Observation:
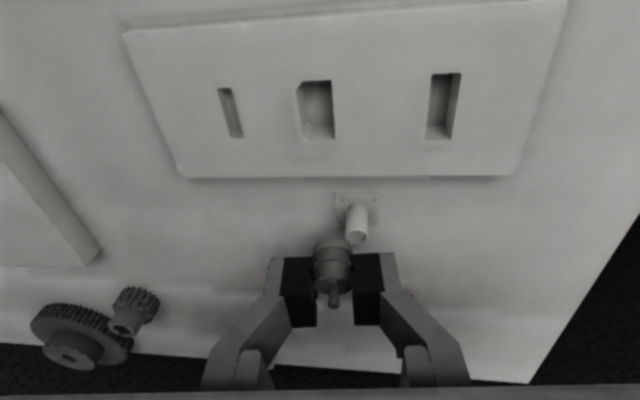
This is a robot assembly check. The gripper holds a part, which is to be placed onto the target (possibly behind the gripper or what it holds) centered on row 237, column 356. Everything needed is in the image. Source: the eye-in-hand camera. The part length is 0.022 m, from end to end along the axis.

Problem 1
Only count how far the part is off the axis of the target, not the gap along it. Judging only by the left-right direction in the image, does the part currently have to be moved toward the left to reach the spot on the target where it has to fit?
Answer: No

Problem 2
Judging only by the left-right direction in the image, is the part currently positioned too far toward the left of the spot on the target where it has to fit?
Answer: Yes

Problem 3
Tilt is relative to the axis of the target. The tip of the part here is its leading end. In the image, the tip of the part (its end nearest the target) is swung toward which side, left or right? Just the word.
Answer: left

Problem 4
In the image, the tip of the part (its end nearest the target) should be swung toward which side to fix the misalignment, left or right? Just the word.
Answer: right

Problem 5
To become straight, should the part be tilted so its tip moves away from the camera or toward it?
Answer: It should be tilted so its tip moves away from the camera.

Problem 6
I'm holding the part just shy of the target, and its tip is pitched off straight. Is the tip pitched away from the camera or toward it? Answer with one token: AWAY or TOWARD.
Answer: TOWARD

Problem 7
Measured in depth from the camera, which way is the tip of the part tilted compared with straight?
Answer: Toward the camera

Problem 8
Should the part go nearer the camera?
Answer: Yes
